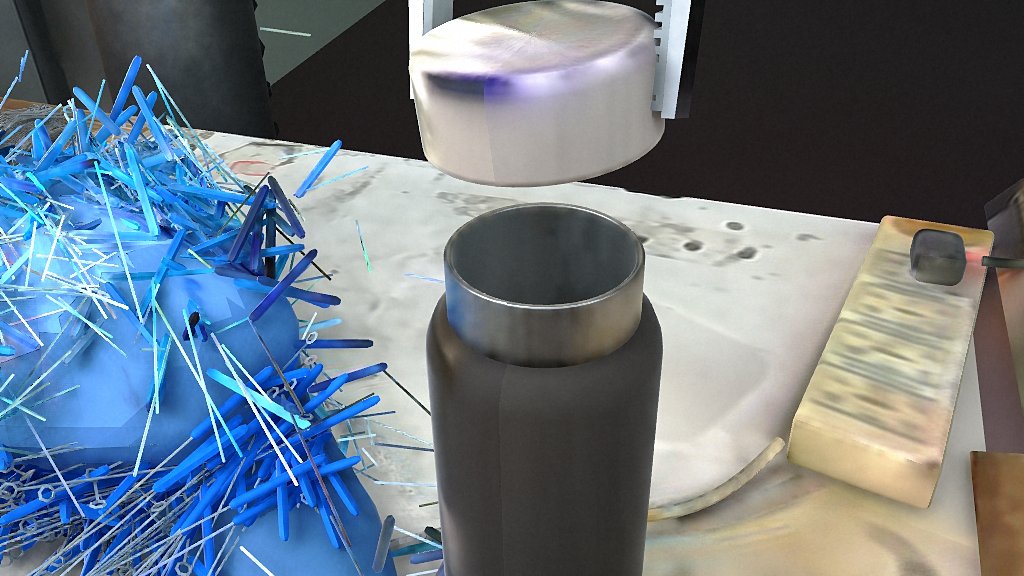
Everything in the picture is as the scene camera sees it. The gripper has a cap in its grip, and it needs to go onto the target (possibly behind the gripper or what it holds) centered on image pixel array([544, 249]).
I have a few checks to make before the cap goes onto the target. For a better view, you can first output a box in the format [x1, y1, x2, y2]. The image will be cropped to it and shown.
[460, 0, 840, 380]
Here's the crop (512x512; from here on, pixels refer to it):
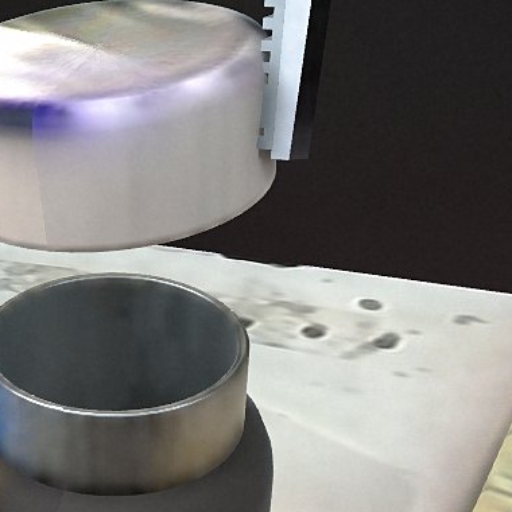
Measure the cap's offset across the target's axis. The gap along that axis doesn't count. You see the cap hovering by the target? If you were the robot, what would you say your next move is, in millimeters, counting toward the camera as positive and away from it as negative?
+9.7 mm
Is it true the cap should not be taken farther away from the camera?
Yes
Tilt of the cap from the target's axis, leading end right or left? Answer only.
right
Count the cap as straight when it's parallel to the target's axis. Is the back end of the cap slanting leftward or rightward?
It slants leftward.
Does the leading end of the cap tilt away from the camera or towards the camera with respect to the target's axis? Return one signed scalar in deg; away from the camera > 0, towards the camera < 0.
-0.5
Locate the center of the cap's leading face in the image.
[111, 175]
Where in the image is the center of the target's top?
[113, 336]
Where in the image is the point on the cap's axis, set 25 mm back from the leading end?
[99, 59]
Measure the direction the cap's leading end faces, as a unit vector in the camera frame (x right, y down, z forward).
[0.11, 0.83, 0.55]
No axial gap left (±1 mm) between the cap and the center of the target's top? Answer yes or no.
no
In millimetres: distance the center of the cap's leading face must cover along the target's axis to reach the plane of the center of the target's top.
33.5 mm
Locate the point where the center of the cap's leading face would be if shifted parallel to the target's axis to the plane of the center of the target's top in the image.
[111, 313]
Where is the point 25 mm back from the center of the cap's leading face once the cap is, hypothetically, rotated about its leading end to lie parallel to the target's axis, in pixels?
[111, 59]
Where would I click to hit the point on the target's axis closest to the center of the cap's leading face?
[113, 195]
